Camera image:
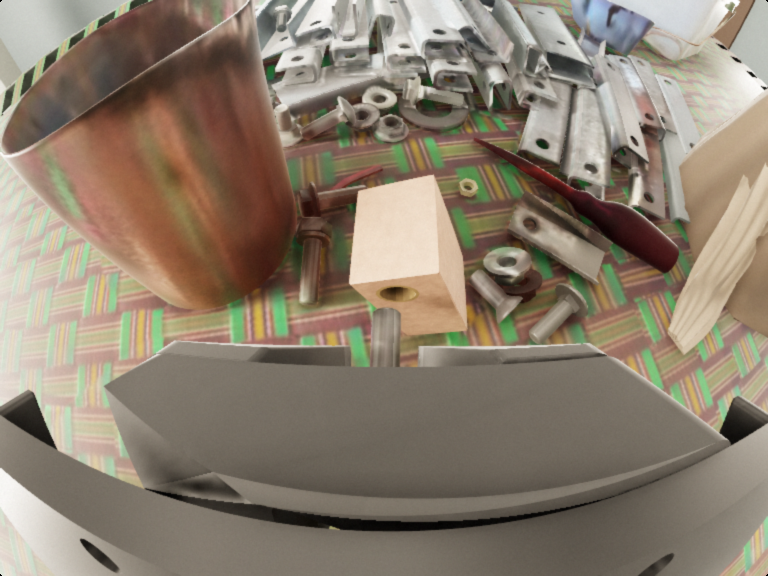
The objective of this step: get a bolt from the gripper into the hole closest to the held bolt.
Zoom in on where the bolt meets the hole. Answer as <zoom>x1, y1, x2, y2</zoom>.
<zoom>330, 260, 460, 390</zoom>
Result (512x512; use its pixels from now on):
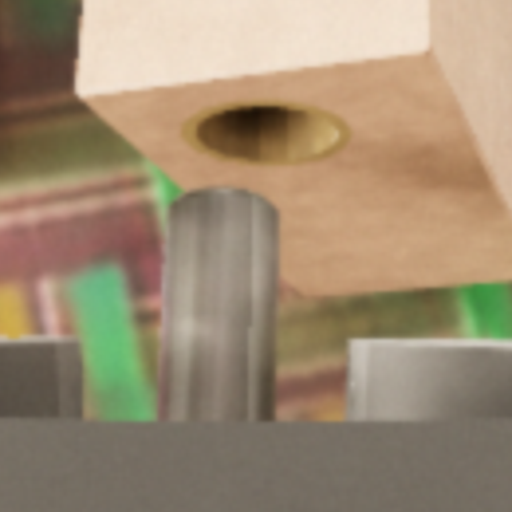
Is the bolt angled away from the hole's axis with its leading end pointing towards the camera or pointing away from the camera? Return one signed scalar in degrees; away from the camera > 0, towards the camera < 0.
-2.0
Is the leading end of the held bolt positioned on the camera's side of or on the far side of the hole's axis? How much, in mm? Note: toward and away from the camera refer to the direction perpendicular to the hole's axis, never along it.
Camera's side, 0.4 mm
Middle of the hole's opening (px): (266, 135)
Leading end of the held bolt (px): (223, 199)
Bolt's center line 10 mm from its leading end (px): (219, 307)
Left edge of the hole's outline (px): (194, 132)
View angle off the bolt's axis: 72.2°
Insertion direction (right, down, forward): [0.04, -0.91, 0.40]
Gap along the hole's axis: 6.6 mm
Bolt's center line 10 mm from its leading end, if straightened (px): (219, 306)
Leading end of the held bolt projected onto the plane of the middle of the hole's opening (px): (225, 132)
